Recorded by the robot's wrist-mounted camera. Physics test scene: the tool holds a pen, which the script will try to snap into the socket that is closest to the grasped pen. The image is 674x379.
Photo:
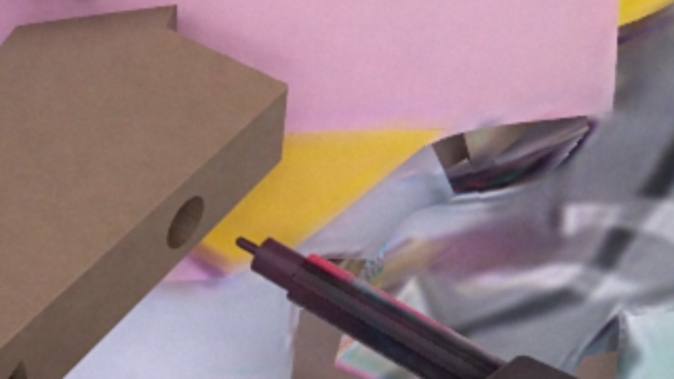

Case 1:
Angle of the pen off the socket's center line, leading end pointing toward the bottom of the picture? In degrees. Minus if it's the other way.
-1

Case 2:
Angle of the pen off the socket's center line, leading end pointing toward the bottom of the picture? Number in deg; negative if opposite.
-1

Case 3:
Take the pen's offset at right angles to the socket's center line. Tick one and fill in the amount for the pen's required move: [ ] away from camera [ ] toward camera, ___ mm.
Toward camera, 6 mm
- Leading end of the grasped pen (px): (236, 239)
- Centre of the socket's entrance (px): (185, 222)
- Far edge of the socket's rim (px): (196, 228)
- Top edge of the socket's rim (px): (200, 196)
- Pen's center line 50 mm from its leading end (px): (430, 351)
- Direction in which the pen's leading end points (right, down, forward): [-0.83, -0.43, 0.36]
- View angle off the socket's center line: 65 degrees
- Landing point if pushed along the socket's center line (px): (200, 219)
